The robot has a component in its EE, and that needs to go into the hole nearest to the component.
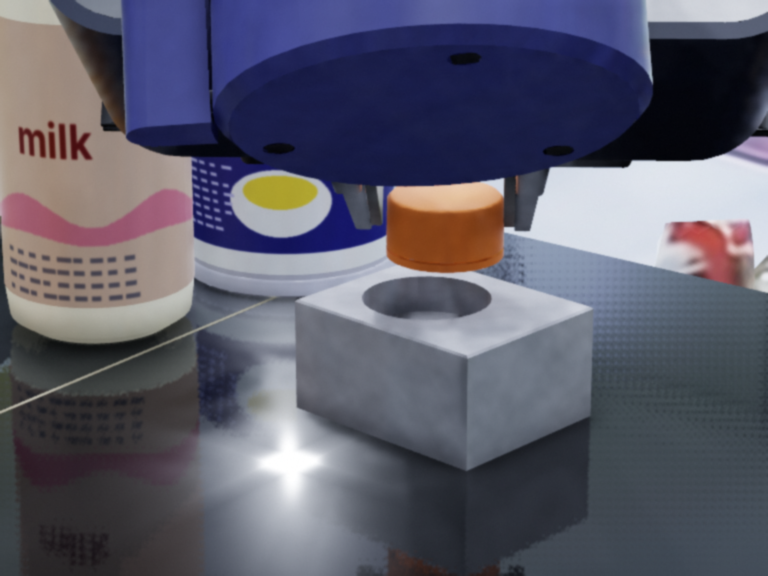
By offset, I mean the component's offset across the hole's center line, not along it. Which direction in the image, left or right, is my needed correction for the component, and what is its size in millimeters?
Left, 4.9 mm

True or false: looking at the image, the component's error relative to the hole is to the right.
True
